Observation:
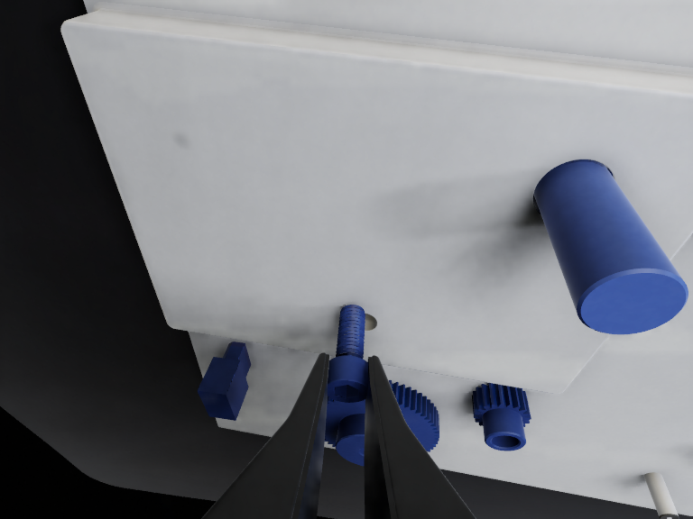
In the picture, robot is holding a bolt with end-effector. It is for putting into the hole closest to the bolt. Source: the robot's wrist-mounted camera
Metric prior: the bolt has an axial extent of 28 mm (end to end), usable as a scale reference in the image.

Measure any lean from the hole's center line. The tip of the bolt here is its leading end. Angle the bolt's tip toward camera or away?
away
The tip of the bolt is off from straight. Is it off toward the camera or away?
toward
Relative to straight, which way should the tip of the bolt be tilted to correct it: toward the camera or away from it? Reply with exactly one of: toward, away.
away
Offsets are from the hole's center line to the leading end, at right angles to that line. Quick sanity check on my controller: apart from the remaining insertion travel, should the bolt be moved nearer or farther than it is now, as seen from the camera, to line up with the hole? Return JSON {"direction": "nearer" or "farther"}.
{"direction": "farther"}
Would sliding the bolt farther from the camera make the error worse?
No
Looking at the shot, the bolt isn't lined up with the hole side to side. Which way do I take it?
Right
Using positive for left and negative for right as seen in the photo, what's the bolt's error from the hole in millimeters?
+4.1 mm
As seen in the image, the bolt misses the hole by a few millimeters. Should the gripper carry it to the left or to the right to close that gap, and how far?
To the right, 4.1 mm
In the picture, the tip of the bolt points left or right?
left
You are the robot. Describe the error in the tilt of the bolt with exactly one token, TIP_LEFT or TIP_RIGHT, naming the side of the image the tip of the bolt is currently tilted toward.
TIP_LEFT
